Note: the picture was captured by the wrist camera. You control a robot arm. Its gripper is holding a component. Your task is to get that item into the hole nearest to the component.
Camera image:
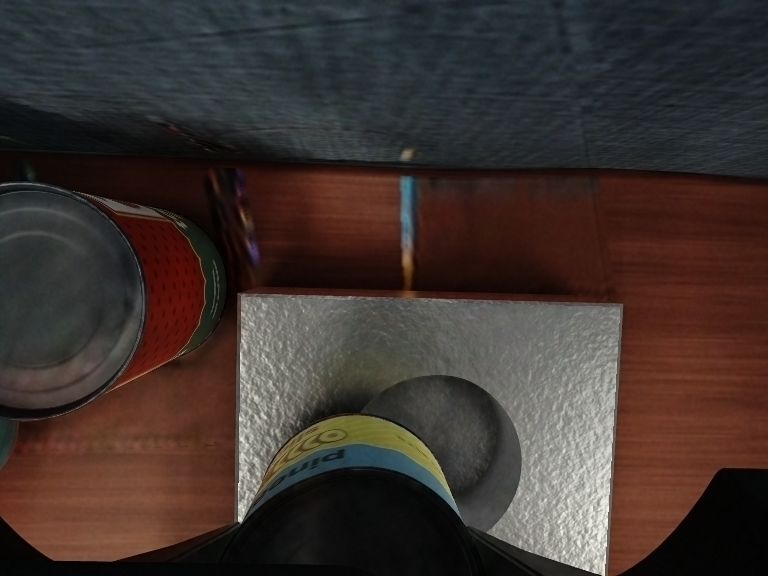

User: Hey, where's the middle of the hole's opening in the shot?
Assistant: (432, 463)
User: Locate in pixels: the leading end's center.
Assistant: (355, 508)
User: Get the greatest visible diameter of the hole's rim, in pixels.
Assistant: 181
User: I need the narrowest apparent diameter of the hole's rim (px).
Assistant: 174
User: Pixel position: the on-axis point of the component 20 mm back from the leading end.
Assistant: (353, 537)
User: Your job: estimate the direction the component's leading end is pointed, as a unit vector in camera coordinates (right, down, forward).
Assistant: [-0.03, -0.01, 1.00]
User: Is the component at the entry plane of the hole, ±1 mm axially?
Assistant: no
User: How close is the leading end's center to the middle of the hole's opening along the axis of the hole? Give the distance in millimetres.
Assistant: 13.6 mm
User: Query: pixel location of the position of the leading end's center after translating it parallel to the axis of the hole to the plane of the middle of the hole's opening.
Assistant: (355, 490)
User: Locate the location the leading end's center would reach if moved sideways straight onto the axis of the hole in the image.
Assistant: (438, 480)
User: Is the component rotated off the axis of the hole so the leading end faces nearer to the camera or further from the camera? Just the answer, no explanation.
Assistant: further
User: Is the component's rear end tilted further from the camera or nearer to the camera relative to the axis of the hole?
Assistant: nearer
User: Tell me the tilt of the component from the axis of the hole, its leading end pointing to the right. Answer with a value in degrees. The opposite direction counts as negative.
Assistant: 0.6
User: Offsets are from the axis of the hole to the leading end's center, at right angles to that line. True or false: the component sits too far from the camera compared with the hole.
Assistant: True
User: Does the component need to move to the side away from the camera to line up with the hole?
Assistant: No
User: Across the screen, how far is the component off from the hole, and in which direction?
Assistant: 29.1 mm to the left
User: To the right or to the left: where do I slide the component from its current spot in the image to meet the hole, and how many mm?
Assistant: To the right, 29.1 mm
